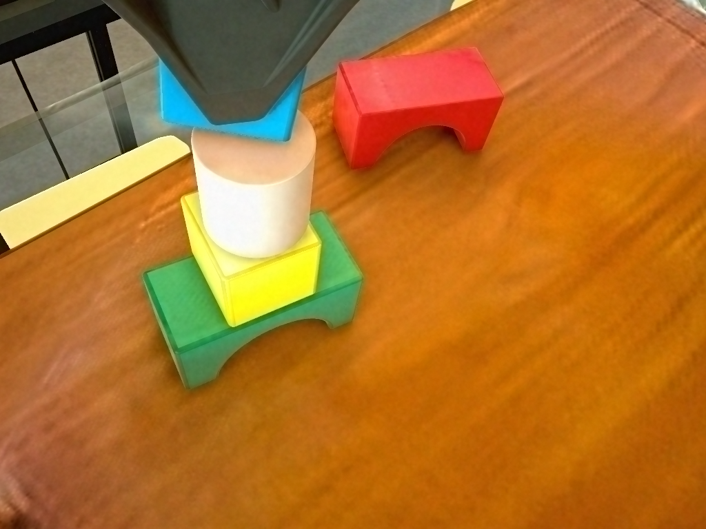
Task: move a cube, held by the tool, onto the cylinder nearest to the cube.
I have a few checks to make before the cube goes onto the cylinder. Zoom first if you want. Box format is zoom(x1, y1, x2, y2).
zoom(100, 0, 360, 260)
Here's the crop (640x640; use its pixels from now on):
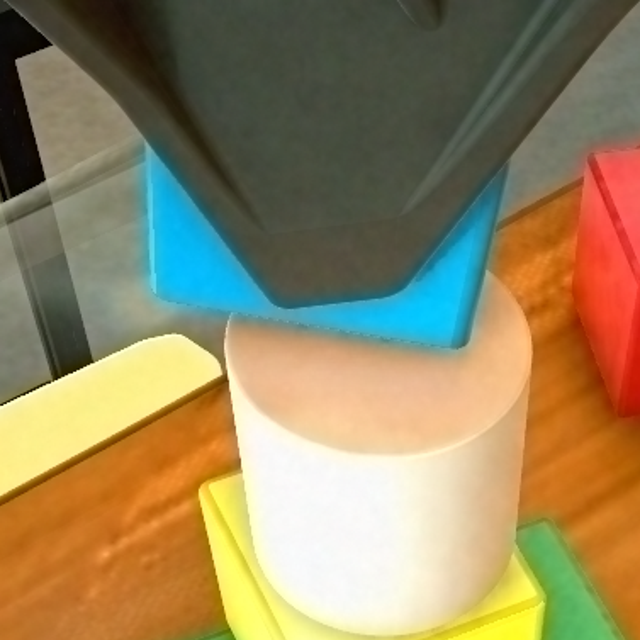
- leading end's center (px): (327, 212)
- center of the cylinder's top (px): (380, 339)
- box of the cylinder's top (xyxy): [225, 232, 532, 457]
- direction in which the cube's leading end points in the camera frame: [-0.23, 0.47, 0.85]
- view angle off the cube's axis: 44°
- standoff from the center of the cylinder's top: 0.3 cm
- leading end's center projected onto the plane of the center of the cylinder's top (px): (329, 238)

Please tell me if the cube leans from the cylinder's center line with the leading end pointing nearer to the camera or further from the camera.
further

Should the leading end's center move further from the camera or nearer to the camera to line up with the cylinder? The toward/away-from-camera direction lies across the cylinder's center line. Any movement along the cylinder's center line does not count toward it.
nearer

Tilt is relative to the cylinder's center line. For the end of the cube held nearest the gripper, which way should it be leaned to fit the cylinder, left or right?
left

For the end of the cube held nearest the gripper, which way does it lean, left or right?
right
